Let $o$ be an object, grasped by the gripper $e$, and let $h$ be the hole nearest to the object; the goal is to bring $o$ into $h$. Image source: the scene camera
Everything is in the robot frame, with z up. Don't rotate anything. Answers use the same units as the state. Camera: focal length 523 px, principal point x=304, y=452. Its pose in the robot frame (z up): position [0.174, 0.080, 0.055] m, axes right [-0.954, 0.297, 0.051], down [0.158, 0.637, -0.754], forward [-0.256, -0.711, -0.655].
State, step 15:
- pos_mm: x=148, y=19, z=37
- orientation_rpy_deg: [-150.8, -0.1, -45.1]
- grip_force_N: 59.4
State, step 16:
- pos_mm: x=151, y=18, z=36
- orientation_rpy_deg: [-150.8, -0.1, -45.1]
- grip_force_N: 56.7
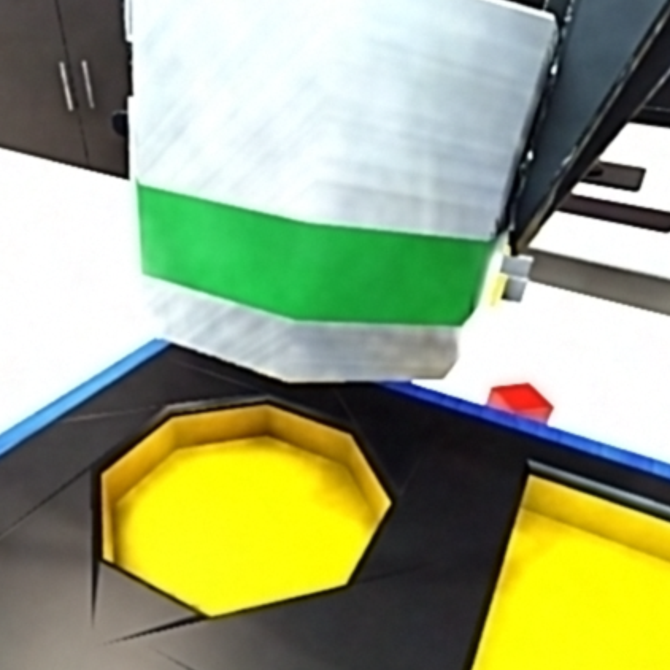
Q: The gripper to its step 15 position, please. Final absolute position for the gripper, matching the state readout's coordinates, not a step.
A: x=148, y=19, z=37

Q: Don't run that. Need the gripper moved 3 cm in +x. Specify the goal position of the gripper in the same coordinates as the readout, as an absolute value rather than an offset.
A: x=181, y=18, z=36
